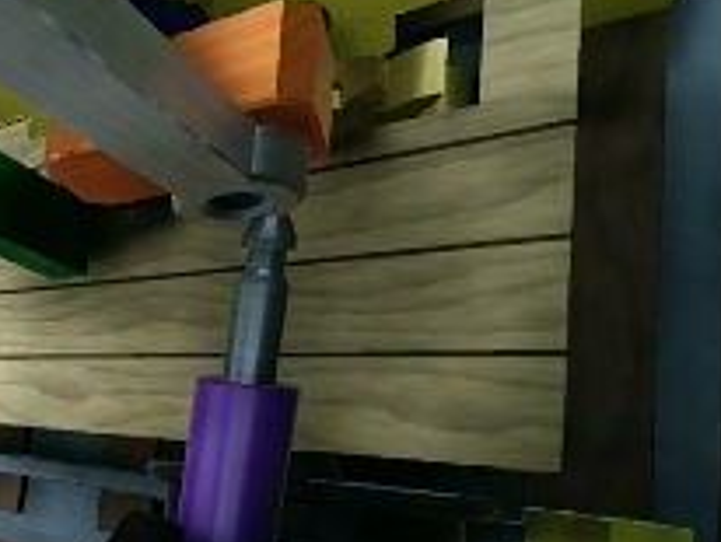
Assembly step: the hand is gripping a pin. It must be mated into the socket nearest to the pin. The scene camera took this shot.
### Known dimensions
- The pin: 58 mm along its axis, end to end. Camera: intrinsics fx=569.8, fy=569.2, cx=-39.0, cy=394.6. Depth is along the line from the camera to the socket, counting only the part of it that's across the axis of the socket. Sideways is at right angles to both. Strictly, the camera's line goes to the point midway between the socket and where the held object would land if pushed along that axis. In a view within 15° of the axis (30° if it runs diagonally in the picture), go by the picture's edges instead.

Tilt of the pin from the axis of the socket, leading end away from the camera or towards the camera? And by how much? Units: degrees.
towards, 11.9°

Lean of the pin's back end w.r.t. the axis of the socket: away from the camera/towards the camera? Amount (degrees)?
away, 11.9°

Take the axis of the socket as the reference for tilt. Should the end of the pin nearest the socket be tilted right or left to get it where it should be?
left

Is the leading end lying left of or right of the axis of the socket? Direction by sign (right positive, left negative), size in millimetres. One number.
+4.0

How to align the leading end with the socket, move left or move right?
left

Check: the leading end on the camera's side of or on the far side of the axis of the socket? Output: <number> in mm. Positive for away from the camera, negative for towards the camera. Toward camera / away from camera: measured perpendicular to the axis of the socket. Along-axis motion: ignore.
-0.9
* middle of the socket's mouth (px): (235, 206)
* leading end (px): (271, 218)
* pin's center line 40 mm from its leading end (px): (224, 535)
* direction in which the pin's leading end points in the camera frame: [0.06, -0.98, -0.16]
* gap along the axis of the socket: 2.1 mm
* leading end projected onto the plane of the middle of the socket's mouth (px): (273, 200)
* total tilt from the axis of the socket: 12.4°
